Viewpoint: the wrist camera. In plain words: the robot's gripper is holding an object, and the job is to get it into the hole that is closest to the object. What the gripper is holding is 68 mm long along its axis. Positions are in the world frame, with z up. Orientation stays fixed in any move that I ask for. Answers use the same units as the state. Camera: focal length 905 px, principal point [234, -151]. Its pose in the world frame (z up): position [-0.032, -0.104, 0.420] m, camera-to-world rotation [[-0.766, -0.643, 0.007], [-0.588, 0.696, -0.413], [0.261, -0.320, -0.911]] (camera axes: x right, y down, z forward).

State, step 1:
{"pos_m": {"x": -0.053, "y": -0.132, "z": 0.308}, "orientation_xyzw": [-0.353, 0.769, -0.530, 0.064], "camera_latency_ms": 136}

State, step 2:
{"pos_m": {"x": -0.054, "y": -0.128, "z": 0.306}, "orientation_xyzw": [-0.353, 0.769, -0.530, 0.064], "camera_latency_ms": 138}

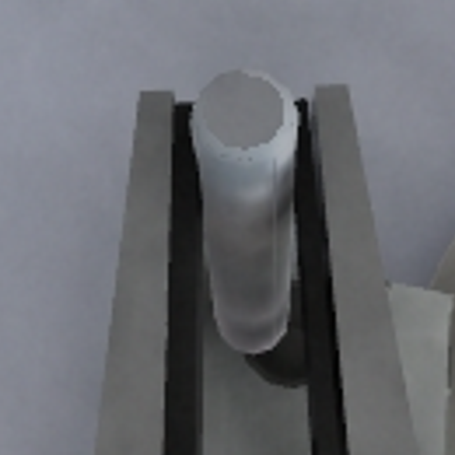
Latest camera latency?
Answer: 138 ms
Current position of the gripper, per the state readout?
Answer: {"x": -0.054, "y": -0.128, "z": 0.306}
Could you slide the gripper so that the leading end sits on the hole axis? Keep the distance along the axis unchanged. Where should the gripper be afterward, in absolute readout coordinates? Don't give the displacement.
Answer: {"x": -0.059, "y": -0.130, "z": 0.308}
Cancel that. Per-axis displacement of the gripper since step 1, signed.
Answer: {"x": -0.001, "y": 0.004, "z": -0.002}
